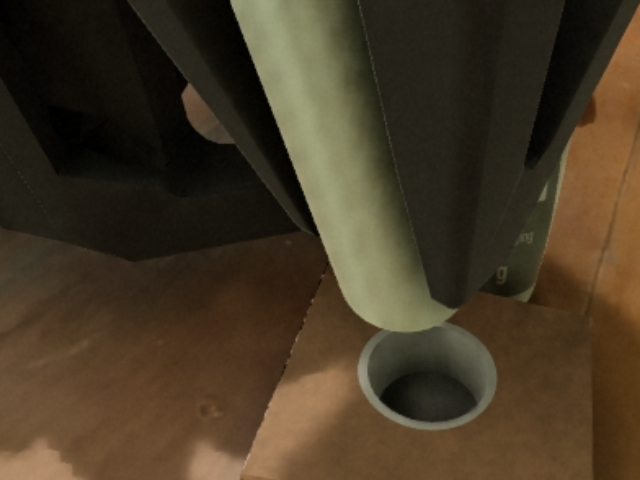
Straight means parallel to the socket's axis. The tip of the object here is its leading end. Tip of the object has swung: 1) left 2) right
2
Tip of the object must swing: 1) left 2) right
1
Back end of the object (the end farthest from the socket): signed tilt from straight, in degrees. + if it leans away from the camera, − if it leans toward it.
-12°
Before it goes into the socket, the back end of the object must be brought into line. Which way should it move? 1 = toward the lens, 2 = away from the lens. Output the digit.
2
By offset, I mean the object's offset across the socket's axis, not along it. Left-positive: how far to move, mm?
-3.5 mm
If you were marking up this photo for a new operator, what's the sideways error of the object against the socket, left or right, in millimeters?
Left, 3.5 mm
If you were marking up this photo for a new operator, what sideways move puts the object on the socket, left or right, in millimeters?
Right, 3.5 mm
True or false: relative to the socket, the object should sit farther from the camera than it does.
True
